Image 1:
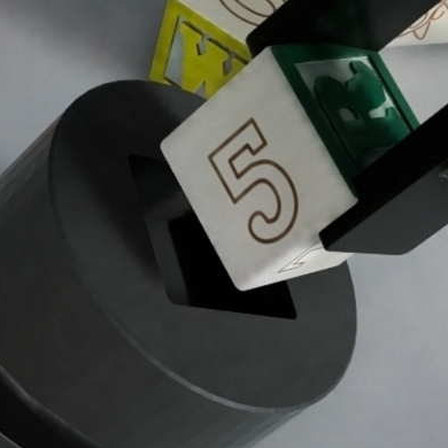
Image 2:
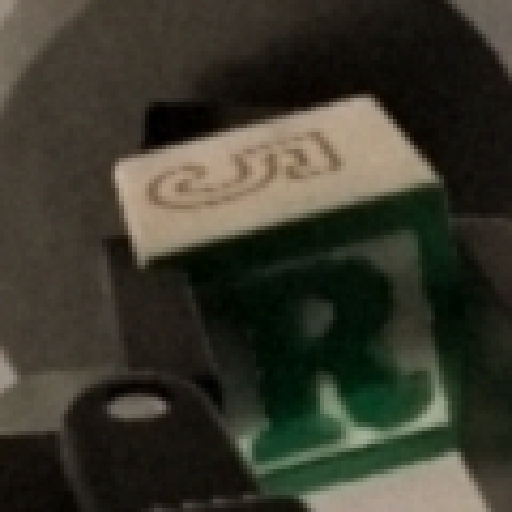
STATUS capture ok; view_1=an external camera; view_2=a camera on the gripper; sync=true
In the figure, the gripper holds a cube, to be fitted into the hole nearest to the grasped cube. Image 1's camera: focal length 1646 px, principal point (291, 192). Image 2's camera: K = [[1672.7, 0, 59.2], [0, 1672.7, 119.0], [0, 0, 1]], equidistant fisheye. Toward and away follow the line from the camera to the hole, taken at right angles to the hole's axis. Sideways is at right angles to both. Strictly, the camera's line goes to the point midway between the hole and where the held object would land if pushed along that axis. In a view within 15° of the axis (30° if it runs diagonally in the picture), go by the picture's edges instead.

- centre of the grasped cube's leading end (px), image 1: (249, 207)
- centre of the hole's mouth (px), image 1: (213, 237)
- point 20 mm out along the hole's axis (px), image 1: (281, 179)
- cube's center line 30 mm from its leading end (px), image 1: (361, 116)
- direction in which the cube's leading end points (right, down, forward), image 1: [-0.64, 0.51, 0.57]
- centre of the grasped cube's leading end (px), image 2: (270, 247)
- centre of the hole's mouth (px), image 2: (264, 231)
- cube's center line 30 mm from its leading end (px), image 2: (318, 355)
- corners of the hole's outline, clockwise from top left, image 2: (144, 101), (405, 112), (375, 350), (125, 346)
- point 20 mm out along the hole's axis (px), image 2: (296, 292)
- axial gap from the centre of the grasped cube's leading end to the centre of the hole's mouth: 13.3 mm
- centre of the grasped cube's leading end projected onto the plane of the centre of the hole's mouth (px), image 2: (250, 209)
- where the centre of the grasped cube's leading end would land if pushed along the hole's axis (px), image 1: (204, 245)
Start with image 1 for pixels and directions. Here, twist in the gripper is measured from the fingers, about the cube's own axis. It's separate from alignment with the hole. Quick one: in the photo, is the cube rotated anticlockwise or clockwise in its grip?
It's rotated anticlockwise in its grip.
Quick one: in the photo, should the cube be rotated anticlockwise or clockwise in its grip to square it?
It should be rotated clockwise in its grip.
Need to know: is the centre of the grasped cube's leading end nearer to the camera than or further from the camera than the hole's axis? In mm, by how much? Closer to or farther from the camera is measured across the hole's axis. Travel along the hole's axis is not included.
nearer, 3.4 mm
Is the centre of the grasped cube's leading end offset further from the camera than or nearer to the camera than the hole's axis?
nearer
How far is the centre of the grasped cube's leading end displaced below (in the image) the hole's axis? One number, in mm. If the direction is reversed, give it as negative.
0.0
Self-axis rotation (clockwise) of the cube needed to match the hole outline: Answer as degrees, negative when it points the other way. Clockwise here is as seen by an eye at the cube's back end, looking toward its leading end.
18
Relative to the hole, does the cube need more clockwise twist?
Yes.
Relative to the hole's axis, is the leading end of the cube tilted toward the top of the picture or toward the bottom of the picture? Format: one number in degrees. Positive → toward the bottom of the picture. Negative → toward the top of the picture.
-1
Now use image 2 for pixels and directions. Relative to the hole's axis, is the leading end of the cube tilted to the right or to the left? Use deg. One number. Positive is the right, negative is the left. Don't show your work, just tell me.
1
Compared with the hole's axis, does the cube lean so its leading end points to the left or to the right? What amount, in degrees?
right, 1°
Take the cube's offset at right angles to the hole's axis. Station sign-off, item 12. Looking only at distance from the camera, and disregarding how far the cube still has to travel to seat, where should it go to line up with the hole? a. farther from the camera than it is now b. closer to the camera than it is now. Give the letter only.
a
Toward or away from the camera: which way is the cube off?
Toward the camera
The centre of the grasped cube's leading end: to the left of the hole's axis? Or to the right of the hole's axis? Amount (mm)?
left, 0.3 mm
